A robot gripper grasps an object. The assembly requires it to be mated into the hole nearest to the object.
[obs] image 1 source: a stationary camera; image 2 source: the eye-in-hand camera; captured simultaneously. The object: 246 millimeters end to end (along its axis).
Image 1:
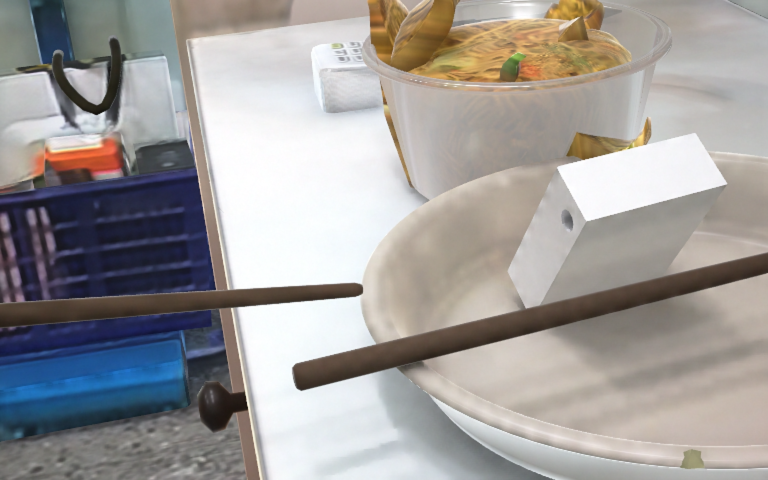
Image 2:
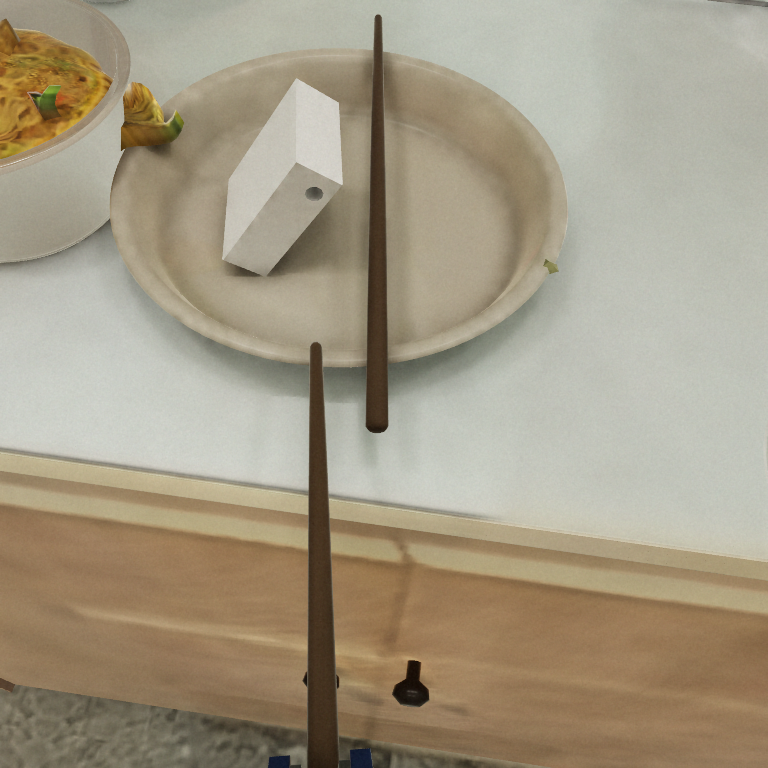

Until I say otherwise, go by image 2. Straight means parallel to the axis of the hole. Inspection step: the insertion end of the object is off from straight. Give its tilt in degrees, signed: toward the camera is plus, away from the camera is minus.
-12°
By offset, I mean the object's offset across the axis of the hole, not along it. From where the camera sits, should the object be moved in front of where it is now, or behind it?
in front
